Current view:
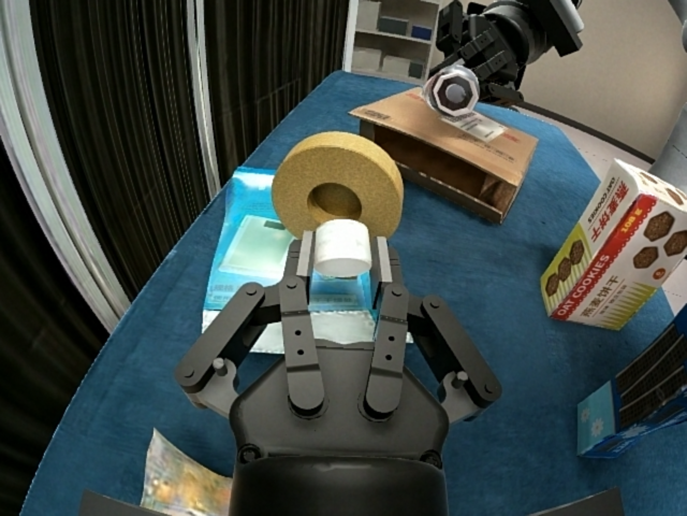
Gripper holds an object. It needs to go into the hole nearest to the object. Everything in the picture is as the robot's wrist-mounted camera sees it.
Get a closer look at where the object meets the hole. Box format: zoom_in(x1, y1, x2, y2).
zoom_in(290, 160, 430, 300)
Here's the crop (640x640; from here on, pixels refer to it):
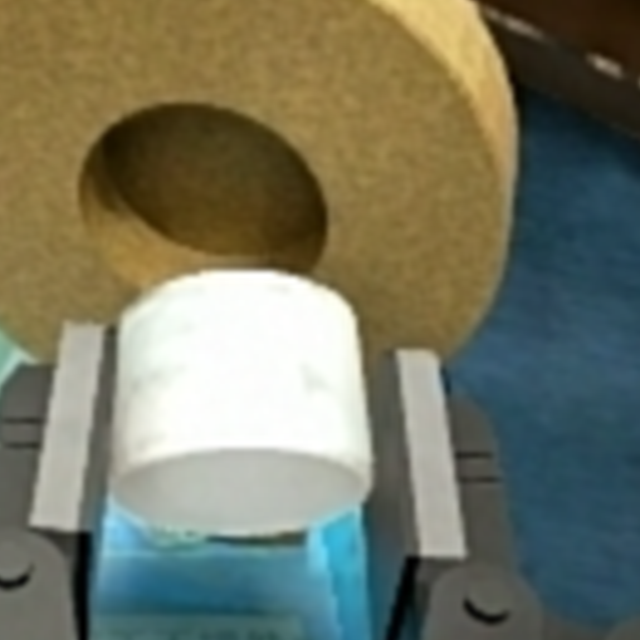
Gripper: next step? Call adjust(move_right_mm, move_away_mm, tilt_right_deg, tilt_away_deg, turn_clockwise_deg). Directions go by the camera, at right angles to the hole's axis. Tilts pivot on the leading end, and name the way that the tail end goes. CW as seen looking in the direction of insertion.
adjust(-9.8, 8.3, -17, -20, 0)
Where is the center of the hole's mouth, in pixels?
(201, 212)
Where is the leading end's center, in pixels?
(237, 325)
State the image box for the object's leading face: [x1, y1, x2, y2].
[118, 267, 355, 376]
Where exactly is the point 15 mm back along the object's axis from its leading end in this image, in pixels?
(239, 432)
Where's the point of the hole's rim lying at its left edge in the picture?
(80, 171)
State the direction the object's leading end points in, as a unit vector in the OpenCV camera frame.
[-0.02, -0.93, 0.38]
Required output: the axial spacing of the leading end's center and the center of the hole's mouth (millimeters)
30.8
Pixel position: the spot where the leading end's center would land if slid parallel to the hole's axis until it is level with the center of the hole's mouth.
(278, 190)
